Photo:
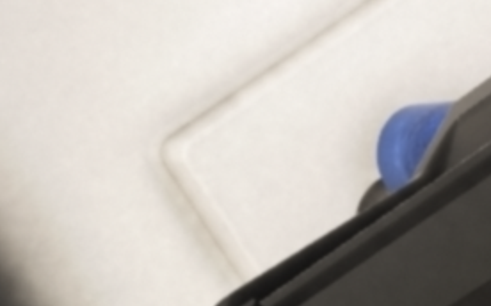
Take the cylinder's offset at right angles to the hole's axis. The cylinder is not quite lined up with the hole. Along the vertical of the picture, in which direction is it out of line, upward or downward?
Upward
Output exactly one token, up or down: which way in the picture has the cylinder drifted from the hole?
up
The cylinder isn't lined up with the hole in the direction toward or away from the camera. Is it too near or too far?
Too near
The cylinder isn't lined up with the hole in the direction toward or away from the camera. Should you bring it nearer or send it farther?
Farther
